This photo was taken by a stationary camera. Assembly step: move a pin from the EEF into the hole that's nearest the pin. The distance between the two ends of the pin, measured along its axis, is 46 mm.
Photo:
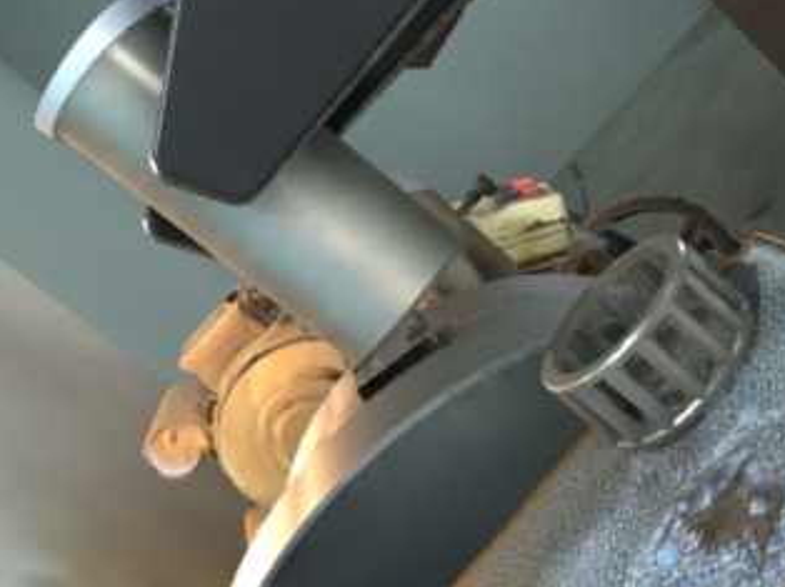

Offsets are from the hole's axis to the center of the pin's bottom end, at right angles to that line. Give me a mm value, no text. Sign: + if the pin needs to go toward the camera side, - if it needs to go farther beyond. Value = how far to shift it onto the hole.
5.0
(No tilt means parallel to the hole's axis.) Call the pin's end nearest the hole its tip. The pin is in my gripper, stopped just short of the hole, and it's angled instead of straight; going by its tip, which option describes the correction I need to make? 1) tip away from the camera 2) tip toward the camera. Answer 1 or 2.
1
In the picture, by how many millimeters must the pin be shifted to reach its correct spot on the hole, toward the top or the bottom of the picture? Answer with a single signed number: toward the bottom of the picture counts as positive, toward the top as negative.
-15.0 mm
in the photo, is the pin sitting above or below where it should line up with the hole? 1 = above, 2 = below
2
